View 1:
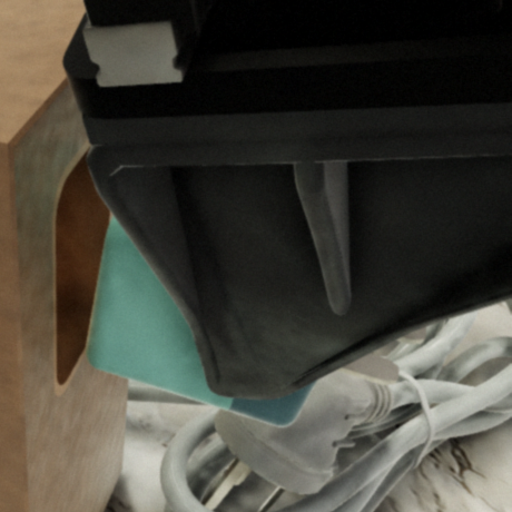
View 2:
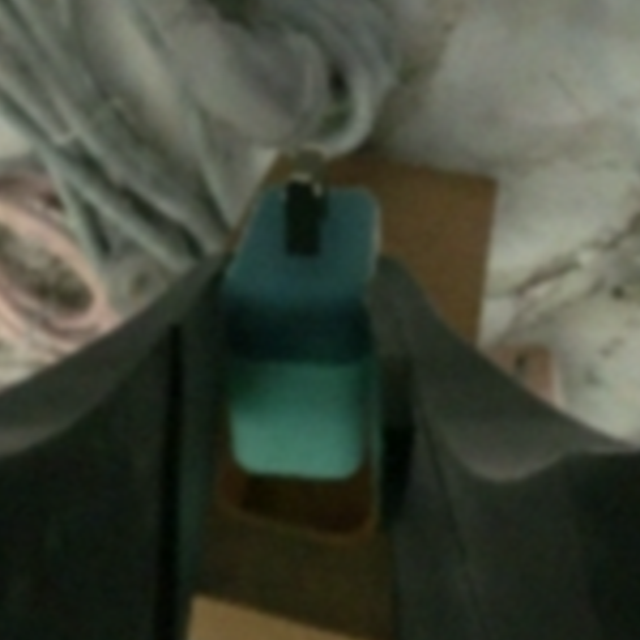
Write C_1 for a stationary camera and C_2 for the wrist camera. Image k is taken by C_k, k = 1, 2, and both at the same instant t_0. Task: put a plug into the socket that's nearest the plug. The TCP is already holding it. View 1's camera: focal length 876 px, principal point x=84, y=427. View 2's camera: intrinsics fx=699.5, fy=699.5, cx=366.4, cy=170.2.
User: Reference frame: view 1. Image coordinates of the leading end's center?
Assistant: x=109, y=262

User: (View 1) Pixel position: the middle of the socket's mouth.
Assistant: x=84, y=260

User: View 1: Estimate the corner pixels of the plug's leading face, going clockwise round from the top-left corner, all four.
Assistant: x=142, y=143, x=112, y=289, x=79, y=369, x=104, y=227

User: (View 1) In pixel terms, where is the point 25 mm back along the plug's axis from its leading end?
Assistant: x=228, y=299

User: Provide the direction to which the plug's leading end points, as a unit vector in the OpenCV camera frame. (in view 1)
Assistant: [-0.95, -0.31, 0.08]

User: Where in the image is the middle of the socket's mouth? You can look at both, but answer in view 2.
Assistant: x=318, y=421

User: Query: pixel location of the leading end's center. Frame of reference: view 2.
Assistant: x=309, y=403

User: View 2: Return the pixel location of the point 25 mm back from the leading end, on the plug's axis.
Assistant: x=308, y=317

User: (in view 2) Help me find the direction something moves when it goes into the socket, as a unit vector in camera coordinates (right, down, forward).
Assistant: [-0.05, 0.79, 0.61]

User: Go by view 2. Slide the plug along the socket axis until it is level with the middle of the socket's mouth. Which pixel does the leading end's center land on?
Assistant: x=309, y=415

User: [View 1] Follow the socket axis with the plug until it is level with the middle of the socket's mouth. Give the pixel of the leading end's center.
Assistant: x=88, y=258

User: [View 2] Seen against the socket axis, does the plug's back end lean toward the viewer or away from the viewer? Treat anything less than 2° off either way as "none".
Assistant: away

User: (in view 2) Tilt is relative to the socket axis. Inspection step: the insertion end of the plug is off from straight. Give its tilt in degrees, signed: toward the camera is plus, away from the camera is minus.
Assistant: 9°

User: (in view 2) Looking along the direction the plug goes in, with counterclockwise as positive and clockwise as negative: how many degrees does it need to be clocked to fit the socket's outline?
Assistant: -9°

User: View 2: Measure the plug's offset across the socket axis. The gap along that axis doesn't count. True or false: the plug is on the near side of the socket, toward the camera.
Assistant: False

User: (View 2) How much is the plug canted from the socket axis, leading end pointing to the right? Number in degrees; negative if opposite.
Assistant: 1

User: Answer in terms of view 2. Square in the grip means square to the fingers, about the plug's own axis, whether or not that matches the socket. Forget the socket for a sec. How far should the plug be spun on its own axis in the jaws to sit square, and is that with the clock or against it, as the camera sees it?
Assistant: 5 degrees against the clock

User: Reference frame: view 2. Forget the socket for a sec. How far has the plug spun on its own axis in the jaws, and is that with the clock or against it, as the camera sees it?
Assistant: 5 degrees with the clock

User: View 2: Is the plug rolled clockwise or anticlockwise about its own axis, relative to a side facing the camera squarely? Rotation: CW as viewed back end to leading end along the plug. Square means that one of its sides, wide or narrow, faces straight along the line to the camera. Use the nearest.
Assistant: clockwise

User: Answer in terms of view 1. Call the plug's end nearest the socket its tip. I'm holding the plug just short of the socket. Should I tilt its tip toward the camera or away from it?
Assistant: Away from the camera.

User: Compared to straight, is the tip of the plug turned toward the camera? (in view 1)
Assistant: Yes
